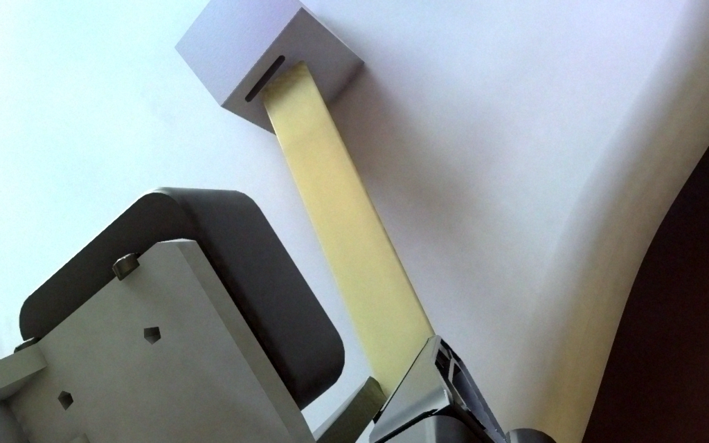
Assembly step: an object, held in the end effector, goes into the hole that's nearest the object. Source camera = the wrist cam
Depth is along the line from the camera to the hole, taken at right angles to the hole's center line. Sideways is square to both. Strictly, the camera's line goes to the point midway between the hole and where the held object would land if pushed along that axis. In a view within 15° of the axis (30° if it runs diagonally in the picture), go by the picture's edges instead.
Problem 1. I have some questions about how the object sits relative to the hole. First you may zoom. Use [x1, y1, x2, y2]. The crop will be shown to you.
[200, 30, 410, 240]
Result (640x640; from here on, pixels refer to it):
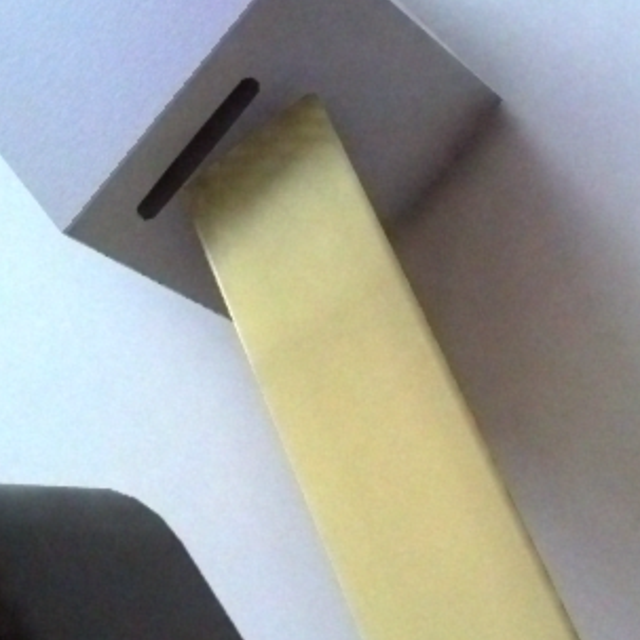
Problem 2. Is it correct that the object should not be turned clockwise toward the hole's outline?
Yes
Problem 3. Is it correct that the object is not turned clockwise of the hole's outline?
No
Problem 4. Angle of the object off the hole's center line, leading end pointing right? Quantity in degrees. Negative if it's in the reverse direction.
+13
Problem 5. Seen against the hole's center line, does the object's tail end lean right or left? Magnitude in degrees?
13 degrees left
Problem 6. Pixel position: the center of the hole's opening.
(197, 149)
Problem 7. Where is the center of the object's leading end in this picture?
(249, 145)
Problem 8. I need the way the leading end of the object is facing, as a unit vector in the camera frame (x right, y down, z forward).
[-0.36, -0.79, 0.50]
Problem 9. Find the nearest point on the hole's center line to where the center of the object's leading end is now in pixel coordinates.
(213, 167)
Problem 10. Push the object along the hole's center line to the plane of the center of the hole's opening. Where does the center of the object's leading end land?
(233, 127)
